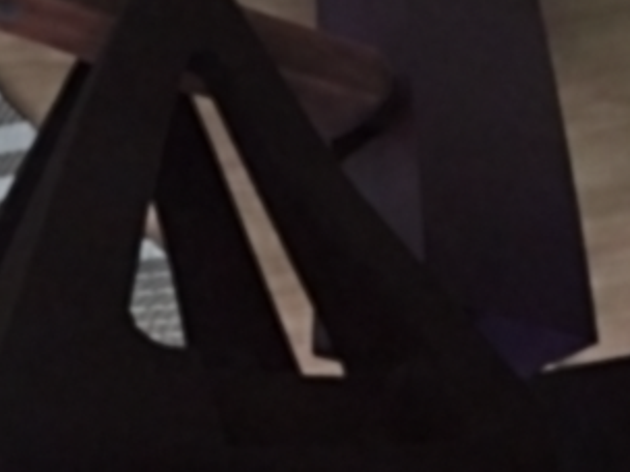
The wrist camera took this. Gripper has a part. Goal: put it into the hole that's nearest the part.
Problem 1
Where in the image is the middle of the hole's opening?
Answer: (360, 120)

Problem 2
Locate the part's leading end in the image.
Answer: (370, 98)

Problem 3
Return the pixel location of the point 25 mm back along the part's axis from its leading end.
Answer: (242, 57)

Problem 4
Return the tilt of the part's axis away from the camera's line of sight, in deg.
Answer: 56

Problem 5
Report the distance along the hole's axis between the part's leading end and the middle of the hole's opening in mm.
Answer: 2 mm

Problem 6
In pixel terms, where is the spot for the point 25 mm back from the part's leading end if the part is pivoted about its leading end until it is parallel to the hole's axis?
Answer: (242, 43)

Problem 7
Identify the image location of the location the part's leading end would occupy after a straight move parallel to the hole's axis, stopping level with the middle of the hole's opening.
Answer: (378, 102)

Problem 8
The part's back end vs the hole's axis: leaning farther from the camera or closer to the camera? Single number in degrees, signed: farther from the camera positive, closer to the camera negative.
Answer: -4

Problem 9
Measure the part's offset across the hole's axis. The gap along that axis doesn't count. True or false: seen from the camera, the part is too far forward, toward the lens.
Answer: True

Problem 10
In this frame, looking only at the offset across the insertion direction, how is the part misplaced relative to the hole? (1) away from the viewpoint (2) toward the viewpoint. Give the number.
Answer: 2

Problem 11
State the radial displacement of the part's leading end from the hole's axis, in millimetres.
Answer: 5
